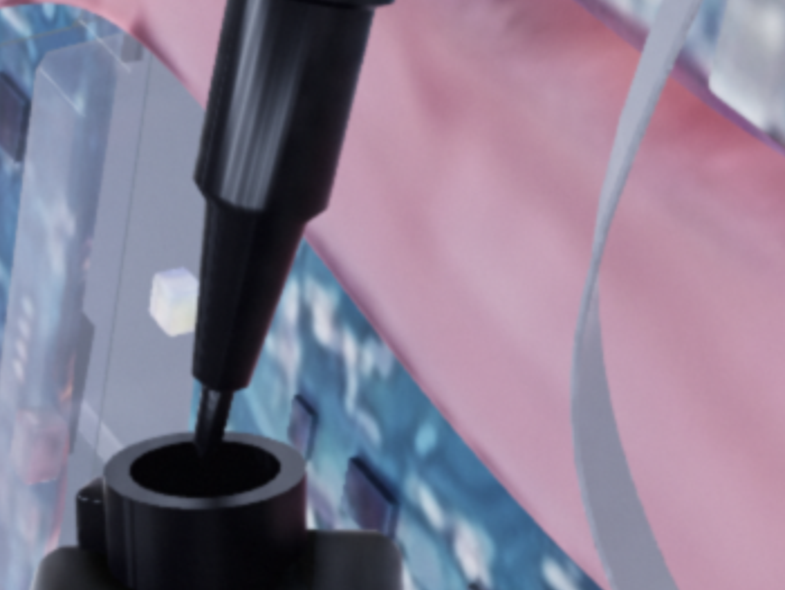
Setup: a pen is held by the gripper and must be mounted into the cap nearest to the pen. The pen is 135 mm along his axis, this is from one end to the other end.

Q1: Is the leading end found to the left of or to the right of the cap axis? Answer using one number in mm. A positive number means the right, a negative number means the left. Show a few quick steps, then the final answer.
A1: Leading end at (203, 457), cap at (204, 470)
Gap along the axis ≈ 0.5 mm
Pushed straight in, it lands at (203, 466)
Its miss has a component of 0.9 px to the left
Scale that way ≈ 18.57 px/mm
Offset = 0.9 / 18.57 = 0.0 mm
=> 0.0
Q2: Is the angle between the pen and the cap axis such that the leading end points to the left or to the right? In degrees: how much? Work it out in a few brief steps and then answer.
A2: Leading end at (203, 457)
20 mm back along its center line: (280, 101)
If it were straight, that would be at (192, 101)
The difference has a component of 88.3 px to the right
At about 19.1 px/mm, that's 88.3 / 19.1 = 4.6 mm
Its tail end leans asin(4.6 / 20) = 13° that way, so its leading end points to the left
=> Left, 13 degrees
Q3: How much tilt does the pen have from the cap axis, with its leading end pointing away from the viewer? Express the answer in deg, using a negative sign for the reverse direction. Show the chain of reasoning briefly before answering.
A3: If it were straight, the pen would be seen about 67° from end-on
It's seen about 72° from end-on
Its tail end leans 72 - 67 = 5° away from the viewer, so its leading end points toward the viewer
=> -5
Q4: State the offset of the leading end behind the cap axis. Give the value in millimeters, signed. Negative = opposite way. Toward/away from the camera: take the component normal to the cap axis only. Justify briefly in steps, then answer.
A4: Leading end at (203, 457), cap at (204, 470)
Gap along the axis ≈ 0.5 mm
Pushed straight in, it lands at (203, 466)
Its miss has a component of 3.6 px away from the viewer
Scale that way ≈ 7.43 px/mm
Offset = 3.6 / 7.43 = 0.5 mm
=> 0.5
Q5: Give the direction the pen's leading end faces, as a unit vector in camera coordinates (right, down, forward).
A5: [-0.21, 0.96, 0.18]
